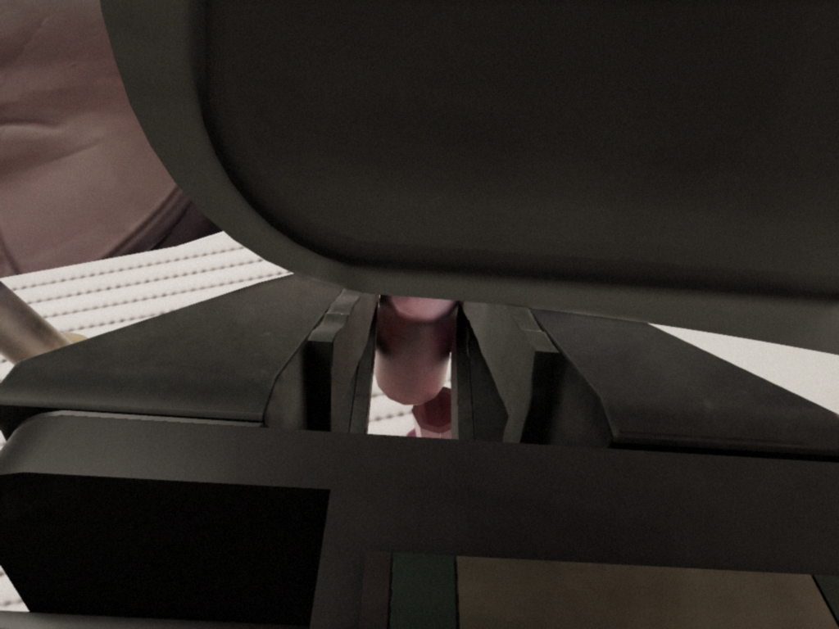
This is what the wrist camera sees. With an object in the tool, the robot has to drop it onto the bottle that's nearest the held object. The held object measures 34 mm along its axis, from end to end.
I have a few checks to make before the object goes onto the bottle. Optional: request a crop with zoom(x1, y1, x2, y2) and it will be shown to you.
zoom(290, 270, 500, 480)
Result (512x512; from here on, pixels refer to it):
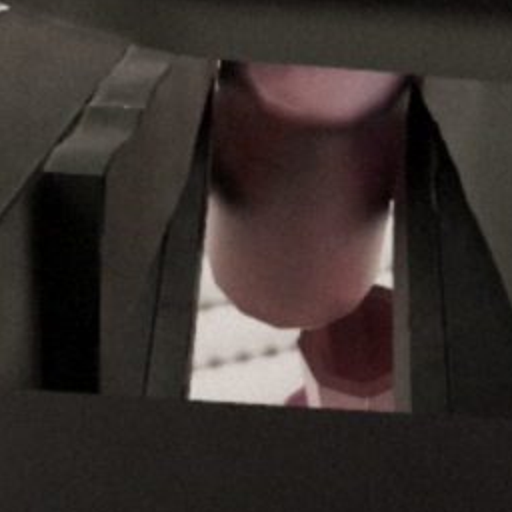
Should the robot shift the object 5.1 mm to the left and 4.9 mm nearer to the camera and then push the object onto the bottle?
No. That move goes the wrong way. Swing the object's upper end 8 deg to the left and 2 deg further from the camera, pivoting on its leading end. Move the object 5.1 mm to the right and 4.9 mm nearer to the camera. Then guide it straight on.
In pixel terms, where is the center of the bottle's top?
[362, 337]
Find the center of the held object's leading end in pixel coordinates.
[293, 250]
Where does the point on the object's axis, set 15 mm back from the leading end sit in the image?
[303, 167]
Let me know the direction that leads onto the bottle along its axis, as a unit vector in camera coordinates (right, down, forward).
[0.07, 0.56, 0.83]
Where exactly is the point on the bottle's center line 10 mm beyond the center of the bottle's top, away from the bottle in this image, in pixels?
[356, 289]
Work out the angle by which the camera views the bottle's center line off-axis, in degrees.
25 deg
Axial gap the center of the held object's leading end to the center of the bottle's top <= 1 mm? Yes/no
no
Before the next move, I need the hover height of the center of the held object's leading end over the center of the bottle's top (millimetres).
9.7 mm
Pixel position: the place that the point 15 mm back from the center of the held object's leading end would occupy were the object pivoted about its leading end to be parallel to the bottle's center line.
[277, 163]
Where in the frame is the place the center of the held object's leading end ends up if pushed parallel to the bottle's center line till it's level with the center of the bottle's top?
[301, 299]
